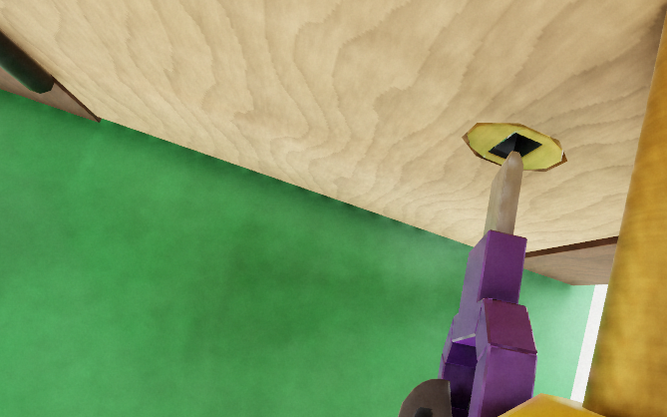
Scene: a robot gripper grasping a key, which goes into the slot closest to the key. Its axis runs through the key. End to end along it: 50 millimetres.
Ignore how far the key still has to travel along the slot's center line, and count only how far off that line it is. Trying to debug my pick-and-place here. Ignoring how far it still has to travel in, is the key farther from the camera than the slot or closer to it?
Closer
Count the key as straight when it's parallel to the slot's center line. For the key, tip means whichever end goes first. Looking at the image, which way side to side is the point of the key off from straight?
Left
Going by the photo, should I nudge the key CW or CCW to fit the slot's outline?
Nudge it 12° CW.
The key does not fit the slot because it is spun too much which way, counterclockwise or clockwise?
counterclockwise
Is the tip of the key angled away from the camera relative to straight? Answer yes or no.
yes
